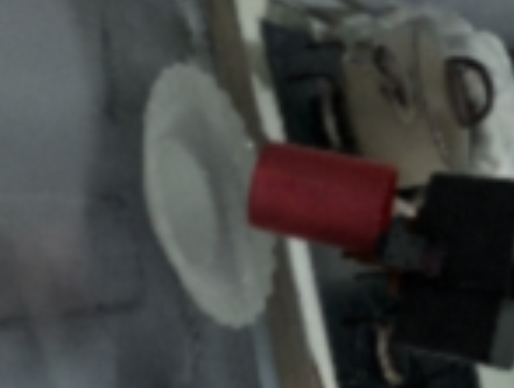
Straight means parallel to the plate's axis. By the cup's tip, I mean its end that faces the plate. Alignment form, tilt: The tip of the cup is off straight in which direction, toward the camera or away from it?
The tip is off straight by 8° toward the camera.
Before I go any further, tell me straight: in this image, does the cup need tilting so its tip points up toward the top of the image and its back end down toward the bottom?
No
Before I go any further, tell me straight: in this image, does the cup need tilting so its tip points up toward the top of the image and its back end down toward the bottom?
No
